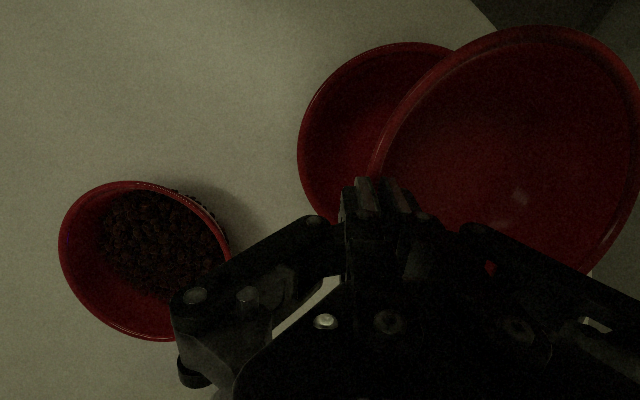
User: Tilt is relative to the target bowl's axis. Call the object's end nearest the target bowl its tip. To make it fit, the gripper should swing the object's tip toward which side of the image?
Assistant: Right
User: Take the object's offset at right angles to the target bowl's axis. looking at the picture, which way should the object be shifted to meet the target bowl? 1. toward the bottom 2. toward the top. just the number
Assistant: 2
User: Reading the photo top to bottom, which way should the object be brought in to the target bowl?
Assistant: Toward the top
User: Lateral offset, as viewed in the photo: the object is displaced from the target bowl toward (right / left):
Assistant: Right
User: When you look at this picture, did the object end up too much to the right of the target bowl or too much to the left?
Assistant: right
